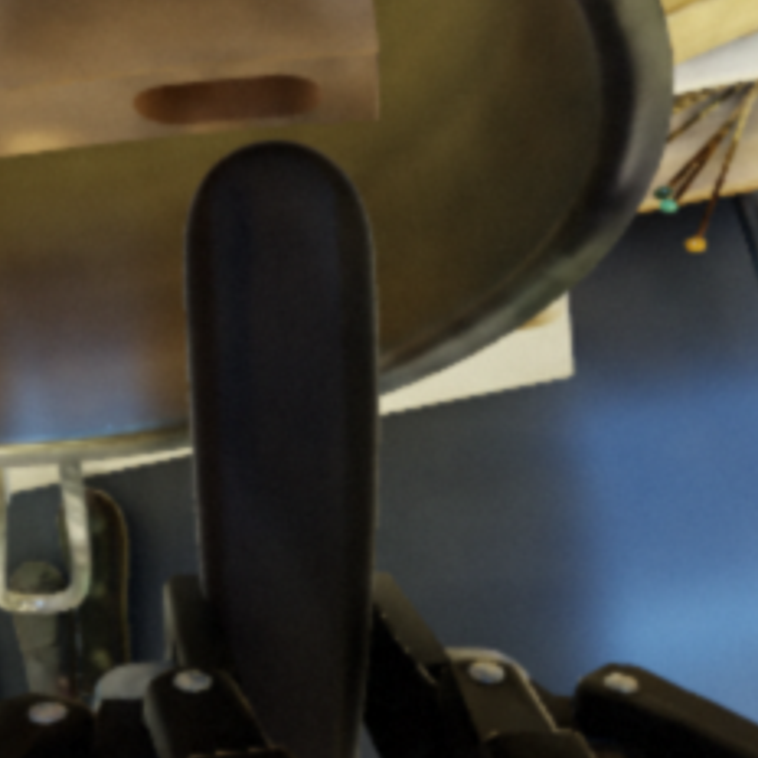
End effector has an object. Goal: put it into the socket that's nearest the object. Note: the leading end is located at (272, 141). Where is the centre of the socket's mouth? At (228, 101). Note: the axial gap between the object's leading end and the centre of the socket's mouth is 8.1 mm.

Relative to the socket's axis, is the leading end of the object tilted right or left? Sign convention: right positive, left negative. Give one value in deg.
0
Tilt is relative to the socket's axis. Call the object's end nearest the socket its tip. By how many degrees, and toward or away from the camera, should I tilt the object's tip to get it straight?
4 degrees, away from the camera.
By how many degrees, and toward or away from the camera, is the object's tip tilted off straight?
4 degrees, toward the camera.
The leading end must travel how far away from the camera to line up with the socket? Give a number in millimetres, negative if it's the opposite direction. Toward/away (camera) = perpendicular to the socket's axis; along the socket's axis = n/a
2.2
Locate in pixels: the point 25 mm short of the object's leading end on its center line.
(281, 297)
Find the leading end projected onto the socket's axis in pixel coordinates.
(231, 147)
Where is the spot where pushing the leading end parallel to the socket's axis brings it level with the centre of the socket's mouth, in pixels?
(268, 94)
